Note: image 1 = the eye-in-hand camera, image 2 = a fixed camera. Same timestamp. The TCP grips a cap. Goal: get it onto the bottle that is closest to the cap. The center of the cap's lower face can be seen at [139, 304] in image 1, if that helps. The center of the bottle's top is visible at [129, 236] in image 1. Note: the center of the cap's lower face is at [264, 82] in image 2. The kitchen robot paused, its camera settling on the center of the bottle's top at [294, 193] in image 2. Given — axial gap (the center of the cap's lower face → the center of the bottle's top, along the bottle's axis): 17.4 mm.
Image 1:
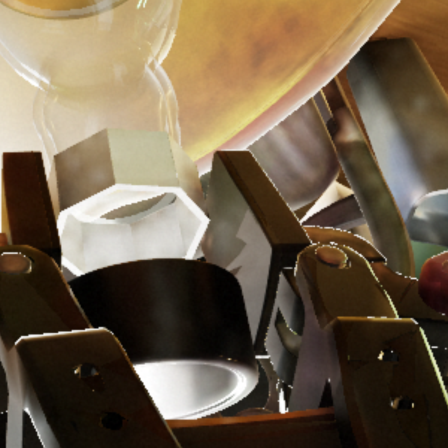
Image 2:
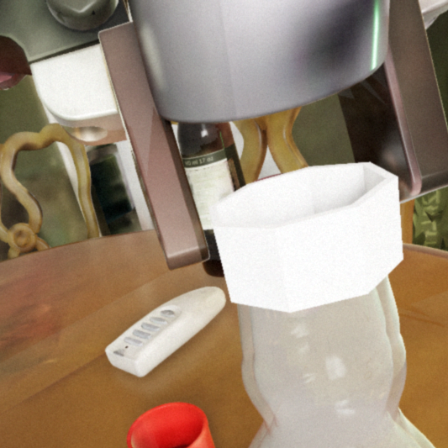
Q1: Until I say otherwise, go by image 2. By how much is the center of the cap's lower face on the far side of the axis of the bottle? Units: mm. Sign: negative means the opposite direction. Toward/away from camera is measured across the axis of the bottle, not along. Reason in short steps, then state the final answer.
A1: Image 2: leading end at [264, 82], bottle at [294, 193]
Image 1: leading end at [139, 304], bottle at [129, 236]
Let g be the gap along the axis, d the offset away from image 2's camera, and s the offset to the right in image 2
s ≈ -1.8 mm
In image 2 it looks 17.6 mm out along the axis: 0.96 g + 0.28 d = 17.6
In image 1 it looks 11.6 mm out along the axis: 0.79 g - 0.54 d + 0.29 s = 11.6
Solving: g = 17.4 mm, d = 3.1 mm
Final answer: 3.1

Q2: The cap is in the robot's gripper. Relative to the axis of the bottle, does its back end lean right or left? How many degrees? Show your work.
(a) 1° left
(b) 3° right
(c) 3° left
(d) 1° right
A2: Leading end at [264, 82]
10 mm back along its center line: [255, 8]
If it were straight, that would be at [251, 9]
The difference has a component of 4.4 px right
At about 7.32 px/mm, that's 4.4 / 7.32 = 0.6 mm
Its back end leans asin(0.6 / 10) = 3° that way, so its leading end points left
Final answer: b

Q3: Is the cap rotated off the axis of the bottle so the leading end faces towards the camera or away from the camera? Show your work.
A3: If it were straight, the cap would be seen about 85° from end-on
It's seen about 76° from end-on
Its back end leans 85 - 76 = 9° towards the camera, so its leading end points away from the camera
Final answer: Away
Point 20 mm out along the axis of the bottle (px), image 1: [143, 327]
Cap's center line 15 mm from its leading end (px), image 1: [150, 387]
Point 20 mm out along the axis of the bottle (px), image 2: [273, 61]
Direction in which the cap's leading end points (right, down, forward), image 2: [0.25, 0.77, 0.58]
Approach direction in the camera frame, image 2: [0.29, 0.85, 0.44]
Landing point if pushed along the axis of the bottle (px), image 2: [282, 190]
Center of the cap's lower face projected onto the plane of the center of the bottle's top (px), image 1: [127, 224]
